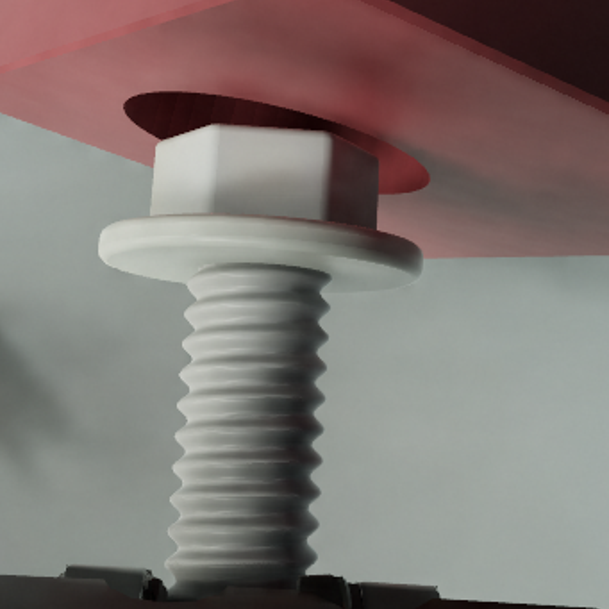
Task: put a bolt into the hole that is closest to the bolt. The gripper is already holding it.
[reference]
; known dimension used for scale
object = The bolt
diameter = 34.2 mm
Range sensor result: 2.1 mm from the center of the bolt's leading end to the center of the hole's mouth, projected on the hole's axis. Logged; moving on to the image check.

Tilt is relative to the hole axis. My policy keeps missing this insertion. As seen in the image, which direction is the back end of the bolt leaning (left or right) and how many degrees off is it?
Right, 10 degrees
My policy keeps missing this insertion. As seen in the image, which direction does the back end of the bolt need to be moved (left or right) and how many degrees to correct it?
Left, 10 degrees
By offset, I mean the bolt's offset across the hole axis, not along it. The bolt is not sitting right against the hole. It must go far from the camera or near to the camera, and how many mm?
Far from the camera, by 9.0 mm.
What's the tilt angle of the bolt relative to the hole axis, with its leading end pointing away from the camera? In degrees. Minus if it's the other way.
0
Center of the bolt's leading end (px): [268, 144]
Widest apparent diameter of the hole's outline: 314 px
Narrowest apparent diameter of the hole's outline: 72 px
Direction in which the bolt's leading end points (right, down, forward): [0.06, -0.96, 0.27]
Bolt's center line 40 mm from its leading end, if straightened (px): [174, 523]
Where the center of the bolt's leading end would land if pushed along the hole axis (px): [273, 126]
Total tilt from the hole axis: 10 deg
